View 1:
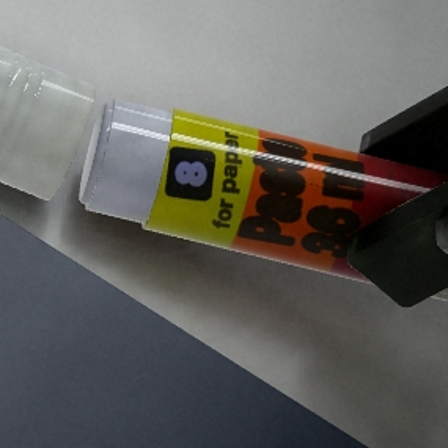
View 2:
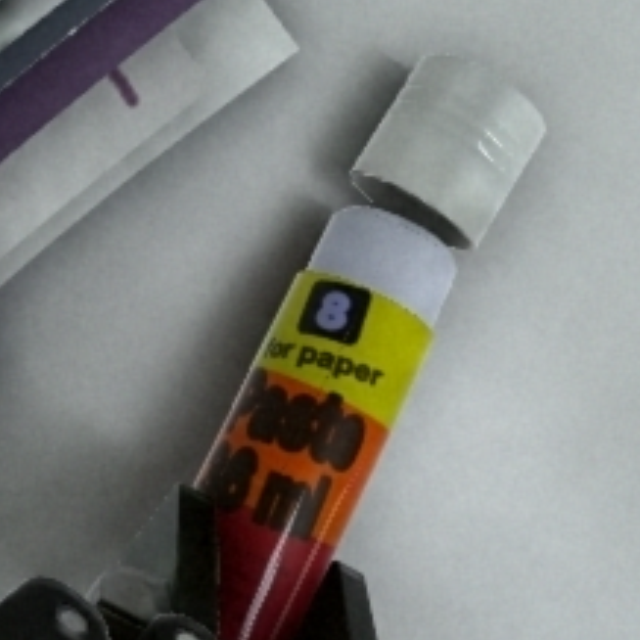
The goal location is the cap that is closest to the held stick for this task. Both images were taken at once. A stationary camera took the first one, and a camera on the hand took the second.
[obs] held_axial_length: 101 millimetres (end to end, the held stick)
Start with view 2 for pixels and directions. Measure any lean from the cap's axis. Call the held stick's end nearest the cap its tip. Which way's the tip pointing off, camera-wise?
Away from the camera.

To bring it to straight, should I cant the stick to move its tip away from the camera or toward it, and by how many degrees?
Tip toward the camera, 8°

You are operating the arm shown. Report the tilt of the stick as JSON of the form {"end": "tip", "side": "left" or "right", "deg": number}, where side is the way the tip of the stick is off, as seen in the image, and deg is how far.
{"end": "tip", "side": "left", "deg": 6}

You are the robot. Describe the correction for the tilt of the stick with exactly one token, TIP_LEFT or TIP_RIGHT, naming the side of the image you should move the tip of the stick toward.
TIP_RIGHT

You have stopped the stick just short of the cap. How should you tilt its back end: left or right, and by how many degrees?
Left, 6°
